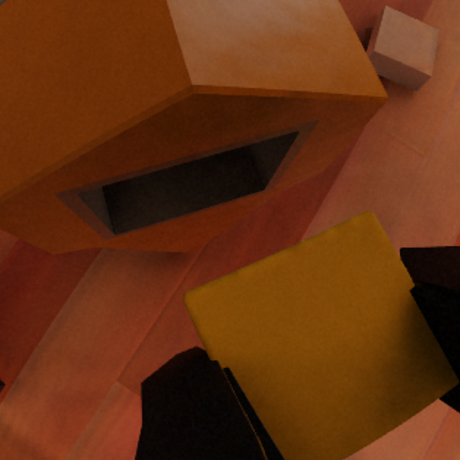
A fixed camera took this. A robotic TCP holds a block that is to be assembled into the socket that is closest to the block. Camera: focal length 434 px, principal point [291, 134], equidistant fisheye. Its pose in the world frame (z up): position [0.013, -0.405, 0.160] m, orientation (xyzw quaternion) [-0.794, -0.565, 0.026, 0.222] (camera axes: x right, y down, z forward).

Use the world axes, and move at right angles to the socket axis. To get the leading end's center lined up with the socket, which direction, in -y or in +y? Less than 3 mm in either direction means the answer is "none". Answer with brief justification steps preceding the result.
Move right ≈ -8.1 mm, along [0.00, 0.99, 0.12]
Move away from the camera ≈ 3.0 mm, along [0.00, 0.12, -0.99]
y: -8.1 × 0.99 + 3.0 × 0.12 = -7.7 mm
So: -y
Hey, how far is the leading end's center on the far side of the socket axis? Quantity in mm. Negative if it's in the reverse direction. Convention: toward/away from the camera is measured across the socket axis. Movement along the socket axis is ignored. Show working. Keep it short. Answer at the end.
Leading end at [269, 270], socket at [191, 192]
Gap along the axis ≈ 17.6 mm
Pushed straight in, it lands at [233, 173]
Its miss has a component of 4.3 px towards the camera
Scale that way ≈ 1.46 px/mm
Offset = 4.3 / 1.46 = 2.9 mm
So: -2.9
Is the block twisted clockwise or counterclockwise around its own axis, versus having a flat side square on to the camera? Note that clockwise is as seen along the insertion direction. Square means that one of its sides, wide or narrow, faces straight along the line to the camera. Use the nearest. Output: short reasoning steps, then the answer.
Across its leading end, its midline runs from [186, 306] to [345, 234]
Square to the camera, that would run from [189, 307] to [348, 230]
So it's rolled about 11° clockwise
So: Clockwise
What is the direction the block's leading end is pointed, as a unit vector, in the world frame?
[-0.99, -0.08, -0.12]
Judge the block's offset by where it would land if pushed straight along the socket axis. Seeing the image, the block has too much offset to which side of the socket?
The right
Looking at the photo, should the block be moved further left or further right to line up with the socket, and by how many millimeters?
Further left, 8.1 mm
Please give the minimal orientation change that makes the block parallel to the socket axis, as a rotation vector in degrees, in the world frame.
[0, 7, -5]
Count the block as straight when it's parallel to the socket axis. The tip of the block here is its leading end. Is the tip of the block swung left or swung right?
It's swung left.
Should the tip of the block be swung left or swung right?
It should be swung right.
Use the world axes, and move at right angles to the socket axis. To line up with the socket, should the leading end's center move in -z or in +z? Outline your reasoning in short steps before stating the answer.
Move right ≈ -8.1 mm, along [0.00, 0.99, 0.12]
Move away from the camera ≈ 3.0 mm, along [0.00, 0.12, -0.99]
z: -8.1 × 0.12 + 3.0 × -0.99 = -3.9 mm
So: -z
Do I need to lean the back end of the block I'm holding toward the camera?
No.
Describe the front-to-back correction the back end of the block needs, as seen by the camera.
Leaning away from the camera
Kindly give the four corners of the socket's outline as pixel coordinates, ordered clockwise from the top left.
[76, 193], [300, 130], [264, 189], [115, 235]
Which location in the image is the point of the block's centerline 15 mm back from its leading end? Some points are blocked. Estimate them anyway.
[311, 351]
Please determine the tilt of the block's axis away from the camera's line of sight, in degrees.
83
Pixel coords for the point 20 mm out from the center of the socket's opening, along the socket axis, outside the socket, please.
[228, 300]
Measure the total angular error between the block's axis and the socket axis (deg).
8
